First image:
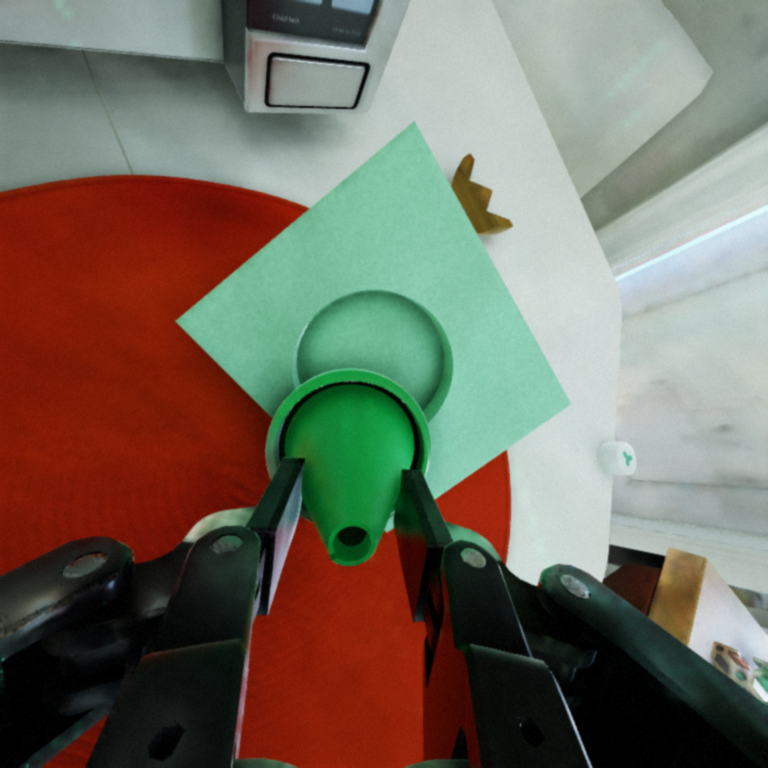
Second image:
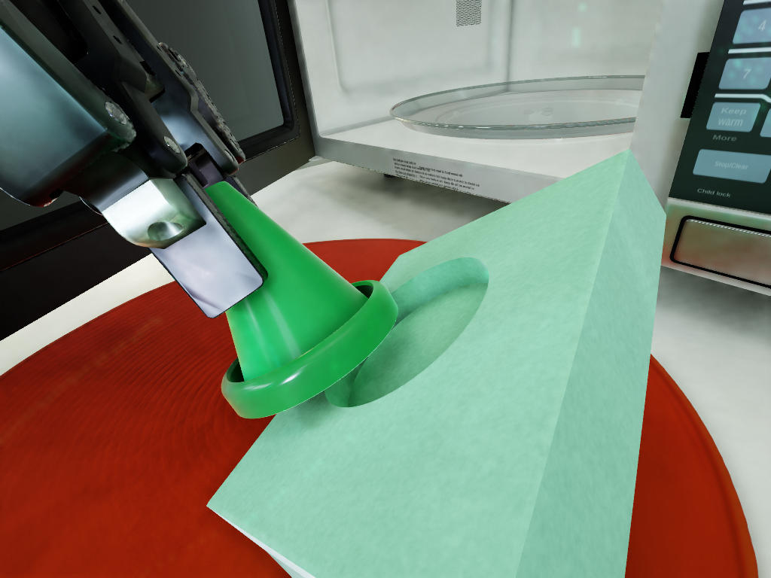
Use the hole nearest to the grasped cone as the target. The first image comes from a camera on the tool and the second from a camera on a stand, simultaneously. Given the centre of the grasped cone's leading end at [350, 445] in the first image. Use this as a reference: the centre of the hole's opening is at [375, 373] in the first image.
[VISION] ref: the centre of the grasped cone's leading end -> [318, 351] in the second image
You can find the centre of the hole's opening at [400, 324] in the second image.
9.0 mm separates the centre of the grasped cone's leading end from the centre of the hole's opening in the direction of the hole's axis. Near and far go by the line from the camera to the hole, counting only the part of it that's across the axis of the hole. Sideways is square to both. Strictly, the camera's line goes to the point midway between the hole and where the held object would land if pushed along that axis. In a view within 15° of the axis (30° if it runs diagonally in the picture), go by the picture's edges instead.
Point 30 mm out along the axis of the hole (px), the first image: [383, 396]
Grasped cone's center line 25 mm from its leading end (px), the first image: [351, 467]
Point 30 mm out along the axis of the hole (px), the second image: [346, 262]
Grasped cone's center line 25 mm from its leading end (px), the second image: [282, 297]
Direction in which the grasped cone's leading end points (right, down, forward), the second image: [0.48, 0.84, 0.26]
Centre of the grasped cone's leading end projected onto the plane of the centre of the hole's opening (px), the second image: [333, 367]
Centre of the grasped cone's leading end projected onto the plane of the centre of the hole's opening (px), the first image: [350, 436]
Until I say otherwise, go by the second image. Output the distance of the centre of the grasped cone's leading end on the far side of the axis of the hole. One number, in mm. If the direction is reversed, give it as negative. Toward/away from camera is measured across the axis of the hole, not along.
15.6
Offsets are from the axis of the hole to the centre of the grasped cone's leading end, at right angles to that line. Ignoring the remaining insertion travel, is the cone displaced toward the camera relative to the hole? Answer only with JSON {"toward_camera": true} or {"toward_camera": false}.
{"toward_camera": false}
